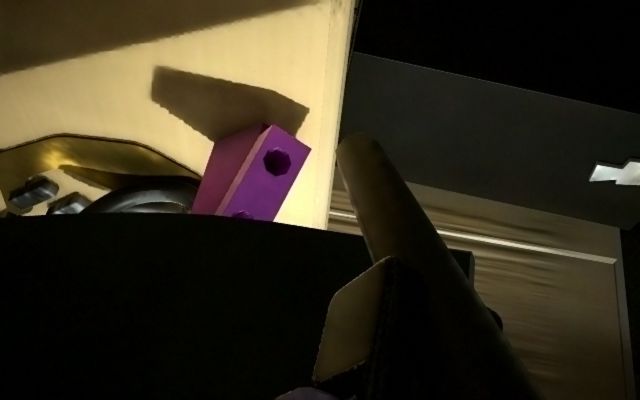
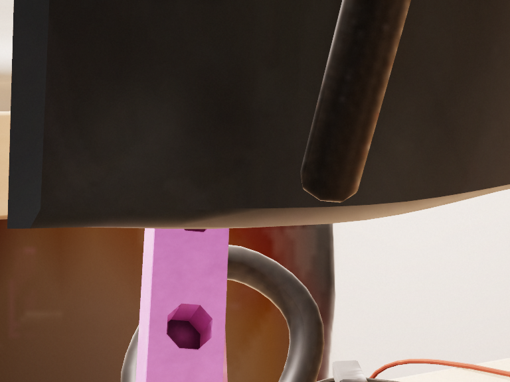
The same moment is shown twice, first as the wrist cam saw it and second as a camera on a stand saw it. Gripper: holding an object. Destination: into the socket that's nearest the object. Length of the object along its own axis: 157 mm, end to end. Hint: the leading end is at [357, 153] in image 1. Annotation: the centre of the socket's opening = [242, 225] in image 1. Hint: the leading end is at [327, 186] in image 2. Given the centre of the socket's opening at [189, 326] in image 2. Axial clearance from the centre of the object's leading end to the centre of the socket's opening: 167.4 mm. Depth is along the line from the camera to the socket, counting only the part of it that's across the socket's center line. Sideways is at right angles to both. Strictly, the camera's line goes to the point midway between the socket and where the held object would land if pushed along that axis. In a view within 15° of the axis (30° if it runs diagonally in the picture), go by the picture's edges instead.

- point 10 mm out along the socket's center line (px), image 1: [247, 223]

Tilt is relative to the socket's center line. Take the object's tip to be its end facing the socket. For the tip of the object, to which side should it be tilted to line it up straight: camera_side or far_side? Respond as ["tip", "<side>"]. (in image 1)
["tip", "camera_side"]

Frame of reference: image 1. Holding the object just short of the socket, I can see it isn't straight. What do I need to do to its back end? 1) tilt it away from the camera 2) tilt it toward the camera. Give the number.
1
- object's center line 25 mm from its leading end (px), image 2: [348, 105]
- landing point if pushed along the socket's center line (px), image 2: [211, 328]
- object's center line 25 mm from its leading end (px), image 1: [369, 177]
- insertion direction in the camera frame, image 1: [-0.37, 0.15, 0.92]
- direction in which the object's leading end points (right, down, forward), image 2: [-0.17, 0.77, 0.61]
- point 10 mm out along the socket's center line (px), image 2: [194, 320]
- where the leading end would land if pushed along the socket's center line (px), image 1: [230, 218]

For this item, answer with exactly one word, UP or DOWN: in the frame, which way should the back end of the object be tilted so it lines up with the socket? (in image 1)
UP

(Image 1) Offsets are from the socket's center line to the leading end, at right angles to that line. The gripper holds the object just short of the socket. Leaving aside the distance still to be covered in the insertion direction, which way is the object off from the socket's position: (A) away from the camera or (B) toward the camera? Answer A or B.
B

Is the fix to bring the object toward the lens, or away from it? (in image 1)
Away from the lens, 4 mm.
